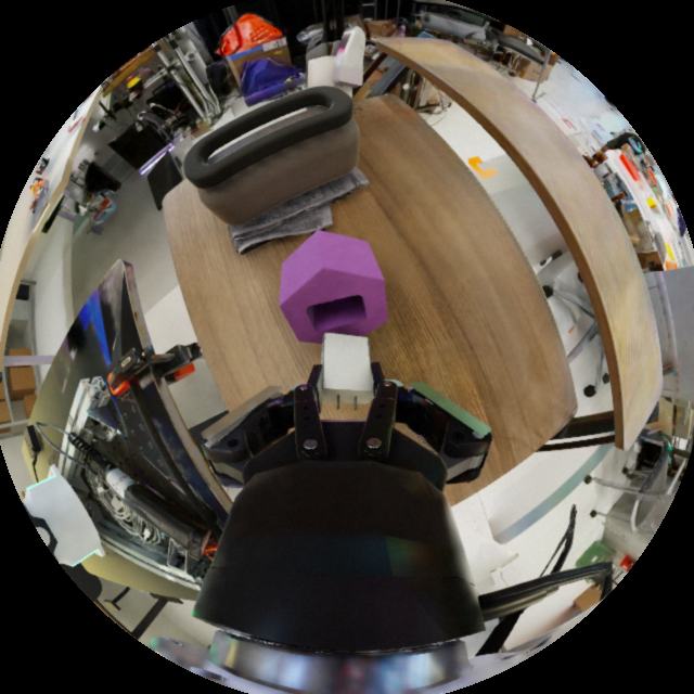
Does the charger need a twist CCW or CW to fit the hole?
It needs a 19° twist CCW.

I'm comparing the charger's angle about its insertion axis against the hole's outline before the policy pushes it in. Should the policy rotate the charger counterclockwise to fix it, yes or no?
Yes.

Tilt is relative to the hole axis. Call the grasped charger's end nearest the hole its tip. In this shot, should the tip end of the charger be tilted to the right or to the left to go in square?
It should be tilted to the left.

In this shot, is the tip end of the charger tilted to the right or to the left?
It's tilted to the right.

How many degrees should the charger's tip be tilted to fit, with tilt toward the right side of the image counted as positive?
-8°

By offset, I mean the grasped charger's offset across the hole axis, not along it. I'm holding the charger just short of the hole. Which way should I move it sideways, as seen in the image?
Left.

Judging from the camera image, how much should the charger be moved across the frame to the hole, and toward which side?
2.1 mm toward the left

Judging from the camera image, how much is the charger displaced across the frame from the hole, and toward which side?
2.1 mm toward the right

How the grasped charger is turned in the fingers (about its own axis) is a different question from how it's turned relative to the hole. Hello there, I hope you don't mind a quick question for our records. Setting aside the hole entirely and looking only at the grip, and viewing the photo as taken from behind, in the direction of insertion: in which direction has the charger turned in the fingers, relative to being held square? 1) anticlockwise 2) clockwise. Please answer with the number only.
2

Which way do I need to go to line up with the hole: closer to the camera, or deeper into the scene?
Closer to the camera.

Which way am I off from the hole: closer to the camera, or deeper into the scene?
Deeper into the scene.

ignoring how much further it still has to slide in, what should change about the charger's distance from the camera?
make it closer
